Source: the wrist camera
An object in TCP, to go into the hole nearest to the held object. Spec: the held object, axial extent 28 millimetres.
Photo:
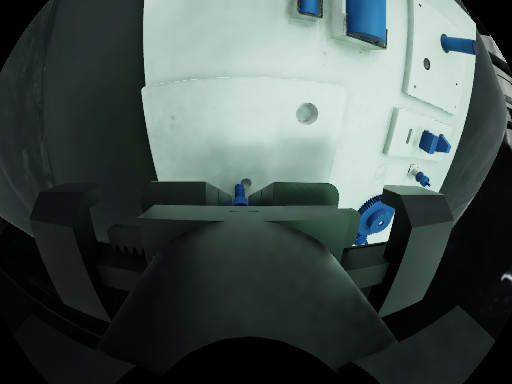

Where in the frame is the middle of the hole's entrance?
(246, 183)
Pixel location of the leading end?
(239, 187)
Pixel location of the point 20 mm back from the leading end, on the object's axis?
(240, 202)
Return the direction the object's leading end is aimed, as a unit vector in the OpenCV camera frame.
[-0.09, -0.58, 0.81]
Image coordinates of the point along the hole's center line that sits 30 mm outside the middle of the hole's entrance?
(248, 205)
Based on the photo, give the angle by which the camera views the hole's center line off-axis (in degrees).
32°
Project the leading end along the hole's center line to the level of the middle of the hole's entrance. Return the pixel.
(239, 186)
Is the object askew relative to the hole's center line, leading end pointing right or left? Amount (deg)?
0°
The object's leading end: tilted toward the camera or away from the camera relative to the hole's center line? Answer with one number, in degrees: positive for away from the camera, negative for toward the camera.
-1
